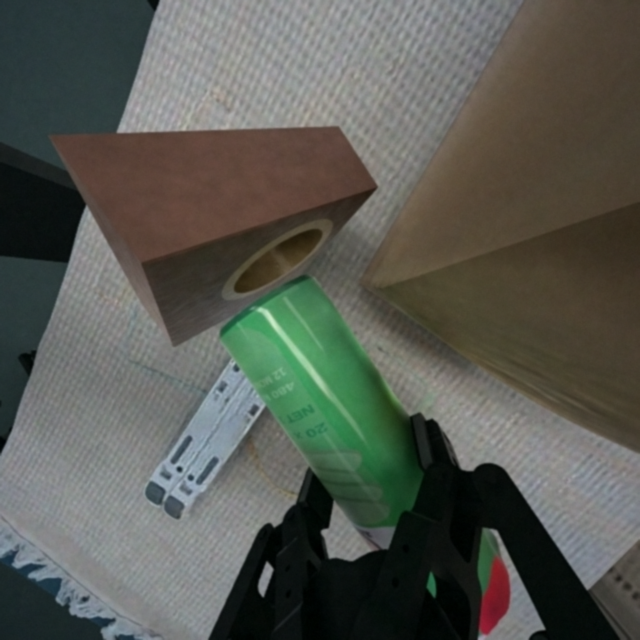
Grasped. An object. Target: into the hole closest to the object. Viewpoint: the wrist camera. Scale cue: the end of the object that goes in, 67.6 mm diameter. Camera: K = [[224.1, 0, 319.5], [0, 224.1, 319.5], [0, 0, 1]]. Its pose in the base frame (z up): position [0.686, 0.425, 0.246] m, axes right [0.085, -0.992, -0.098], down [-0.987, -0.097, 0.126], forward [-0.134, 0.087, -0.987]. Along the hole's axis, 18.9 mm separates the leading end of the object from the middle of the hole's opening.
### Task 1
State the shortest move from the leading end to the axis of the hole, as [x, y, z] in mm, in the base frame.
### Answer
[12.1, -14.6, -14.3]
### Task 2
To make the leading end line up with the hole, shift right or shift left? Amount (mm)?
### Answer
right, 21.8 mm
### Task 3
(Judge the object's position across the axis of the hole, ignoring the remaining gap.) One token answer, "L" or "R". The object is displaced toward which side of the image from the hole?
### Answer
L
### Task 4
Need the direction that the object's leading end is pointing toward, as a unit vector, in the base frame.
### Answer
[0.77, 0.64, 0.00]
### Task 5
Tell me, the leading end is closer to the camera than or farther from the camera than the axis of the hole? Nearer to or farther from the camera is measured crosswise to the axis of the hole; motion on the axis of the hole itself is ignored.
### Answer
closer
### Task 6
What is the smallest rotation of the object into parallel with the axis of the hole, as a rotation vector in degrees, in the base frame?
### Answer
[0, 0, 0]
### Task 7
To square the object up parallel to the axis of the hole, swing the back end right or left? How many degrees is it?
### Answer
right, 0.1 degrees
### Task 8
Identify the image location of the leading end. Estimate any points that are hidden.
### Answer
(266, 304)
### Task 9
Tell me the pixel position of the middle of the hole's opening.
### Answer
(279, 263)
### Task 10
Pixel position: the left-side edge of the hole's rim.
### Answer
(236, 292)
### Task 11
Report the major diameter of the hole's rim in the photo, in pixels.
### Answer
106 px
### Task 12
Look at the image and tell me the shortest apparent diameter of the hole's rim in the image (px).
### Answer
28 px
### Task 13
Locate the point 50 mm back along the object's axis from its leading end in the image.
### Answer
(312, 370)
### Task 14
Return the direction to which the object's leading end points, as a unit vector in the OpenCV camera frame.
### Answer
[-0.57, -0.82, -0.05]
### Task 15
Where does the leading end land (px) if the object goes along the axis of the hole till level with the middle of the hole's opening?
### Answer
(249, 279)
